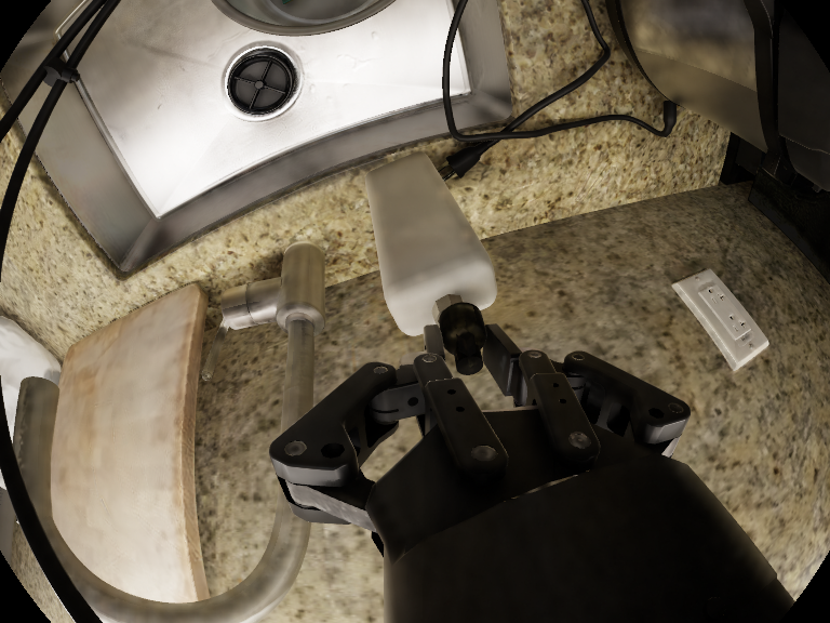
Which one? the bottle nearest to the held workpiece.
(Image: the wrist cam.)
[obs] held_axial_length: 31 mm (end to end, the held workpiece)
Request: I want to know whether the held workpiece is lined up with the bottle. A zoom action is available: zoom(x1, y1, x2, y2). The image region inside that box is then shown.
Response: zoom(400, 280, 510, 390)
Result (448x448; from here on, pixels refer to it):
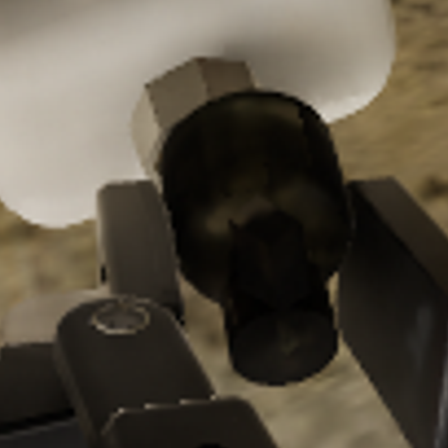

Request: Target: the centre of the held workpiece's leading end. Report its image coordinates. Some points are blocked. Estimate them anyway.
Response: (247, 162)

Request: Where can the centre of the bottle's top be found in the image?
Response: (213, 154)

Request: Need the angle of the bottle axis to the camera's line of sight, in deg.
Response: 51°

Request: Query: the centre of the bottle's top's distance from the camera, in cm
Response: 18.1 cm

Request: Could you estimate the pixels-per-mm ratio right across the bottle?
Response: 7.4

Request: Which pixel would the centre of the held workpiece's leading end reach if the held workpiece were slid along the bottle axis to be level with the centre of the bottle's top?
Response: (234, 127)

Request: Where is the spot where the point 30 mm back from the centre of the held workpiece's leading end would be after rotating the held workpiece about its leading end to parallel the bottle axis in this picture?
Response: (314, 352)

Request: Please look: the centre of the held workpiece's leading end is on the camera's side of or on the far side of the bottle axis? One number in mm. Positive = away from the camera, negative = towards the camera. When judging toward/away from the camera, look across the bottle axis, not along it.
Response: -3.9

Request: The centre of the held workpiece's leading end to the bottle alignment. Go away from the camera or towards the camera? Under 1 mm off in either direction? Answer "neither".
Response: Away

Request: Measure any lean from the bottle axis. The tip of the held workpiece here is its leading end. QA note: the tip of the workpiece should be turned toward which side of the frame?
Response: Left

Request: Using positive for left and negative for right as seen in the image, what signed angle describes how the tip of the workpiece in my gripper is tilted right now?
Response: -6°

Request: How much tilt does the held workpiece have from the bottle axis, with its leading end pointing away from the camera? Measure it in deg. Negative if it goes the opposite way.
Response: 5

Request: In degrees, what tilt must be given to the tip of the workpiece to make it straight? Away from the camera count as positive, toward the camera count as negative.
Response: -5°
